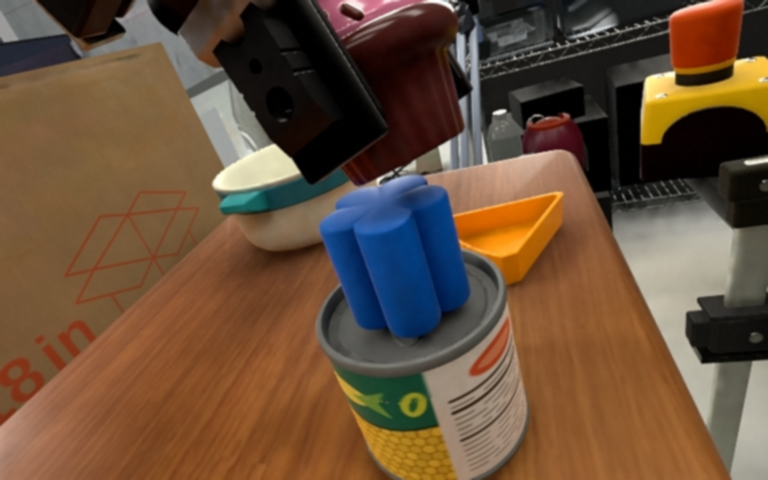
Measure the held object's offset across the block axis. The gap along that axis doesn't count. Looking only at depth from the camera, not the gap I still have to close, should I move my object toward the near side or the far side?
Toward the far side.

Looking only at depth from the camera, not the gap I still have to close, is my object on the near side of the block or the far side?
It's on the near side.

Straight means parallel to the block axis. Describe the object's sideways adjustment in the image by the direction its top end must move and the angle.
Right, 11°

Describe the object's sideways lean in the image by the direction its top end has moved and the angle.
Left, 11°

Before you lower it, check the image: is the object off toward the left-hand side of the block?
No

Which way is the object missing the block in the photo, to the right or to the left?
It's missing it to the right.

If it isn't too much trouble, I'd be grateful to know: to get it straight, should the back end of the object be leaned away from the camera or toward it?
Toward

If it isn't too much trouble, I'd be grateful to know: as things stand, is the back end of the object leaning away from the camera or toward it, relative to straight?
Away

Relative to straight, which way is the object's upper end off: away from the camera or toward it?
Its upper end is off away from the camera.
